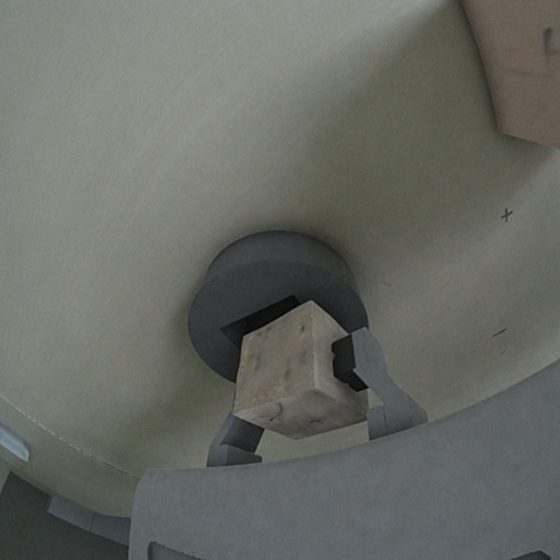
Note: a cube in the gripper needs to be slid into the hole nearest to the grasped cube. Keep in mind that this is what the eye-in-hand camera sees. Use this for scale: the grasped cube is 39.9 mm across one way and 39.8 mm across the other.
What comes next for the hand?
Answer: Swing the cube's back end 8° toward the viewer, pivoting on its leading end. Roll it 10° clockwise, as seen from its back end. Shift the cube 12.3 mm to the left and 8.5 mm away from the viewer. Then guide it straight in.
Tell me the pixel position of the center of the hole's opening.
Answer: (277, 341)
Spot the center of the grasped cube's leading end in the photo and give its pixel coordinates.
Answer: (302, 340)
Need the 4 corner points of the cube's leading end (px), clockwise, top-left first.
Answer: (243, 335), (311, 298), (360, 343), (296, 370)
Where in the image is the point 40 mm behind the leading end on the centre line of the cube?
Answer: (303, 419)
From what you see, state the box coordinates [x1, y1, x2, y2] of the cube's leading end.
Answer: [243, 298, 360, 370]
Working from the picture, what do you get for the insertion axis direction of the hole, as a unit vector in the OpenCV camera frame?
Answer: [0.03, -0.54, 0.84]
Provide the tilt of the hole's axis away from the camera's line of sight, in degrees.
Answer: 45°
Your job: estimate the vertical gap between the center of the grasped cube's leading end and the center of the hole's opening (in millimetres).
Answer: 8.1 mm
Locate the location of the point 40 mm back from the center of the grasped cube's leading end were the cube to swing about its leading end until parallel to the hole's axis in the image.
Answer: (305, 413)
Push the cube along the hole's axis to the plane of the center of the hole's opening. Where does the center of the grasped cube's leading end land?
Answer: (302, 328)
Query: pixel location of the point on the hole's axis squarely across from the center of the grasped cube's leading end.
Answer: (277, 352)
